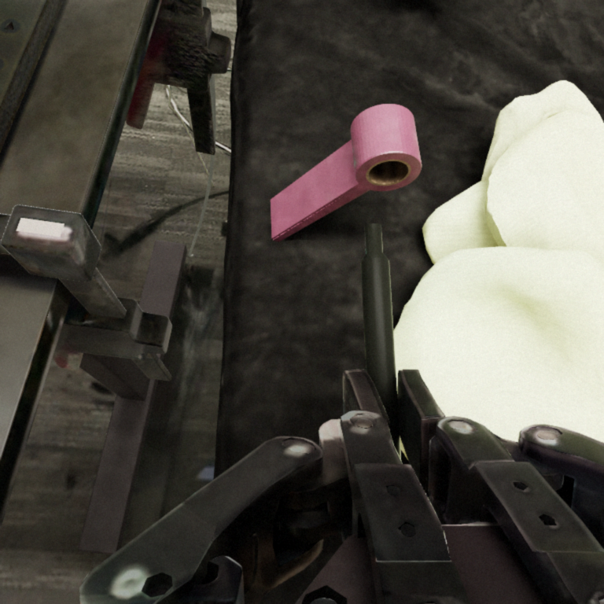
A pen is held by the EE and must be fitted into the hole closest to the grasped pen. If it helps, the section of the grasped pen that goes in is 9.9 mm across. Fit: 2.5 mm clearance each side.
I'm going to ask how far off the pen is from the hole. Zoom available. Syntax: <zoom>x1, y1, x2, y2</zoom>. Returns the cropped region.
<zoom>260, 130, 470, 340</zoom>
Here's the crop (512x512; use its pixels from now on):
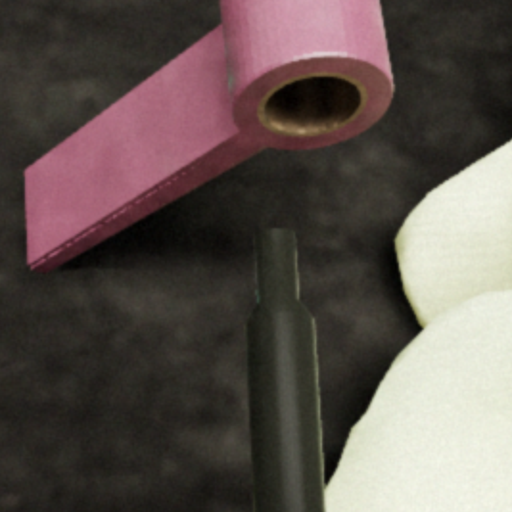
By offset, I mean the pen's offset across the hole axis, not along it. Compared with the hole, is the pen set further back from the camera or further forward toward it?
Further forward
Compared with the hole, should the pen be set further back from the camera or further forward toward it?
Further back
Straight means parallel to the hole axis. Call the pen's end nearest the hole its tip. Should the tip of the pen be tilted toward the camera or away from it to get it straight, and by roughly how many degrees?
Away from the camera, 11°
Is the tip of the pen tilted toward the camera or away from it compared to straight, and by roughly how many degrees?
Toward the camera, 11°
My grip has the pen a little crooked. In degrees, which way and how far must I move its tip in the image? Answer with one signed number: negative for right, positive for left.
4°
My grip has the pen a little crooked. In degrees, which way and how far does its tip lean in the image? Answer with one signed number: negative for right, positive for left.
-4°
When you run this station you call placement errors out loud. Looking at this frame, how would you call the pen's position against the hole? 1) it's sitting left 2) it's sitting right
1
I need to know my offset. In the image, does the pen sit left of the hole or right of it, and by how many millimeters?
Left of it, 7.9 mm
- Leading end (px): (274, 234)
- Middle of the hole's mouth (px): (312, 105)
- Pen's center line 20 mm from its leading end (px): (281, 369)
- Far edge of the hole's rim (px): (314, 132)
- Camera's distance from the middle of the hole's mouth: 20.1 cm
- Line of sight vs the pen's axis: 73 degrees
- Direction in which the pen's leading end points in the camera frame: [-0.03, -0.99, 0.16]
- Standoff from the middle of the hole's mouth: 24.0 mm
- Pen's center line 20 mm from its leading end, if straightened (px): (289, 360)
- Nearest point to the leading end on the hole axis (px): (330, 242)
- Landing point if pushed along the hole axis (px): (258, 95)
